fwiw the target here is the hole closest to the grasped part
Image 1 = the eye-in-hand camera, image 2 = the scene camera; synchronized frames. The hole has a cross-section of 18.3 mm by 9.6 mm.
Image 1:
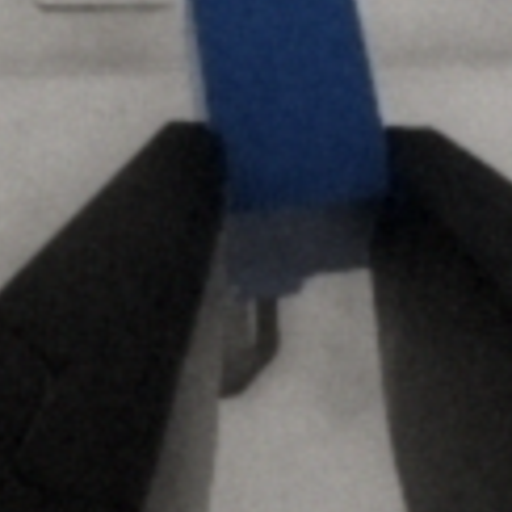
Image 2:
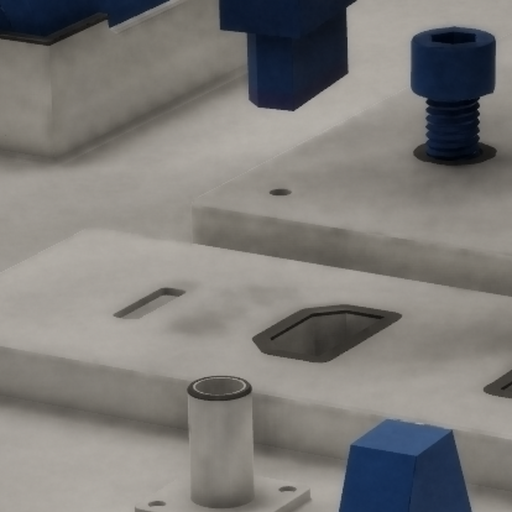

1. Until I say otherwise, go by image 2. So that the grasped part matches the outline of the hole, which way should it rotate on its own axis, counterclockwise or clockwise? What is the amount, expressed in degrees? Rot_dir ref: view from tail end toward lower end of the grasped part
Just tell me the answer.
4° clockwise
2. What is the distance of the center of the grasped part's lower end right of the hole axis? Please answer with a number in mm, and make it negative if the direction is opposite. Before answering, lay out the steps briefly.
Lower end at (295, 90), hole at (321, 331)
Gap along the axis ≈ 33.8 mm
Pushed straight in, it lands at (300, 323)
Its miss has a component of 20.7 px left
Scale that way ≈ 7.22 px/mm
Offset = 20.7 / 7.22 = 2.9 mm
Answer: -2.9
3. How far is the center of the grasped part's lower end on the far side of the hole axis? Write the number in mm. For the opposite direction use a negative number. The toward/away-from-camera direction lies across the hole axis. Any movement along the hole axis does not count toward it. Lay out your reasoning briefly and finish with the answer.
Image 2: lower end at (295, 90), hole at (321, 331)
Image 1: lower end at (267, 193), hole at (208, 284)
Let g be the gap along the axis, d the offset away from image 2's camera, and s the offset to the right in image 2
s ≈ -2.9 mm
In image 2 it looks 33.0 mm out along the axis: 0.94 g + 0.33 d = 33.0
In image 1 it looks 8.0 mm out along the axis: 0.26 g - 0.76 d - 0.6 s = 8.0
Solving: g = 33.9 mm, d = 3.4 mm
Answer: 3.4
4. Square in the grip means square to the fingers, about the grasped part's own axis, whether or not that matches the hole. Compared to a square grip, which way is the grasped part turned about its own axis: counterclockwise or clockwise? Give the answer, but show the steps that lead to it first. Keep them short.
Across its lower end, its midline runs from (269, 86) to (321, 93)
Square in the fingers, that would run from (271, 85) to (319, 94)
So it's rolled about 8° counterclockwise
Answer: counterclockwise
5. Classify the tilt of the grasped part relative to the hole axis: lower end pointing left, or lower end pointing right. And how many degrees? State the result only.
0°
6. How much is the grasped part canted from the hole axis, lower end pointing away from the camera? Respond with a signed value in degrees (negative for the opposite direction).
1
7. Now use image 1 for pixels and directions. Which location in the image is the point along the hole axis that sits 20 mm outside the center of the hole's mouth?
(213, 227)
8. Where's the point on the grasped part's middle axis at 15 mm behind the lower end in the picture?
(276, 127)
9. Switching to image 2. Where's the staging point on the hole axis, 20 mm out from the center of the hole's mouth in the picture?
(318, 193)
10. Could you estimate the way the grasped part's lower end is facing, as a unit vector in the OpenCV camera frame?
[0.02, 0.93, 0.37]
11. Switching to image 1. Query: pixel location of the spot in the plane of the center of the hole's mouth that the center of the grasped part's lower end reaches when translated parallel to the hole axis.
(248, 296)
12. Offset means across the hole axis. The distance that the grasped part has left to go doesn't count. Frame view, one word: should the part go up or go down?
up
